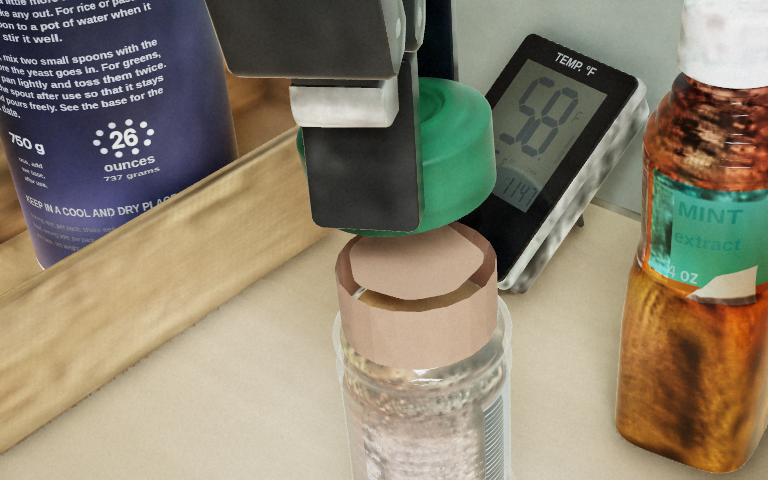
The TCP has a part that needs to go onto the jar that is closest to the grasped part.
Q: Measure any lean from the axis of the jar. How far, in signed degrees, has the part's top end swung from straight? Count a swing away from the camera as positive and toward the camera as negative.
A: +1.8°
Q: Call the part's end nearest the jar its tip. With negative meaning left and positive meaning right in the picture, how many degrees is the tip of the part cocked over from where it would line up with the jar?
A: 4.9°
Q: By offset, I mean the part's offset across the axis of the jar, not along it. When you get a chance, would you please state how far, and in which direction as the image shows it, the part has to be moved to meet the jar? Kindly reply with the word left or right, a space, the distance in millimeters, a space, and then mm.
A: right 1.0 mm
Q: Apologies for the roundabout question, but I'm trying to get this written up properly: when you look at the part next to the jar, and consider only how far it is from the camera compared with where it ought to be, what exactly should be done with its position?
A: Move it closer to the camera
